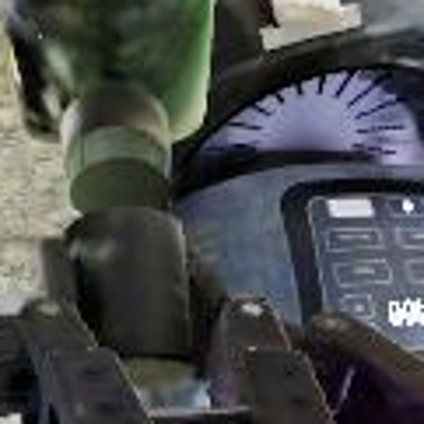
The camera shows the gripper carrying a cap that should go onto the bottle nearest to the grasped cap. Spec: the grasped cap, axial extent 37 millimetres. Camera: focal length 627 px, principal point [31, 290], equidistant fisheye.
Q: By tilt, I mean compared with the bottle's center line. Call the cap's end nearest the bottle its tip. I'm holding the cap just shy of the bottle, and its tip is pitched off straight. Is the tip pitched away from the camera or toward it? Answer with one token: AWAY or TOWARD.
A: TOWARD
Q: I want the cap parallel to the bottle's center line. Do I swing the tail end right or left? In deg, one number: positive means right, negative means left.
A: -0.6
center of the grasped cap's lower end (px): [123, 235]
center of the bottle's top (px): [119, 193]
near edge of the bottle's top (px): [117, 157]
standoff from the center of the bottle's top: 13 mm
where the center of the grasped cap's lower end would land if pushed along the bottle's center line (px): [120, 197]
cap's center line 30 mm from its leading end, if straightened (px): [128, 337]
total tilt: 10.8°
